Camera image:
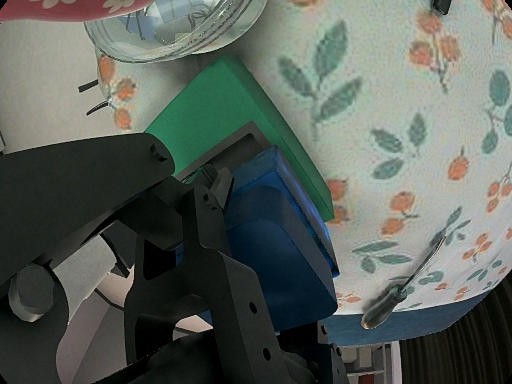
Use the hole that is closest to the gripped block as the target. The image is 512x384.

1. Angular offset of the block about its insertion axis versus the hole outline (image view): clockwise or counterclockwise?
clockwise
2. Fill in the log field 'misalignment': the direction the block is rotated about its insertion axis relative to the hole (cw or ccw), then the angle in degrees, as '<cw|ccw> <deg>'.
cw 2
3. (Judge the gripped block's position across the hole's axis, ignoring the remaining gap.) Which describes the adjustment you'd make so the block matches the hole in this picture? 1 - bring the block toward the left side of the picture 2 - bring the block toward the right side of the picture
1
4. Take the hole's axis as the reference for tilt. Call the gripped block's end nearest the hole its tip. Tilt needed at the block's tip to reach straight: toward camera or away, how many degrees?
Toward, 11°
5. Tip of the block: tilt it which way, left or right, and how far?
2° to the right
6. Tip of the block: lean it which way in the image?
Right
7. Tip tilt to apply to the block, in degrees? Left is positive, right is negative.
-2°
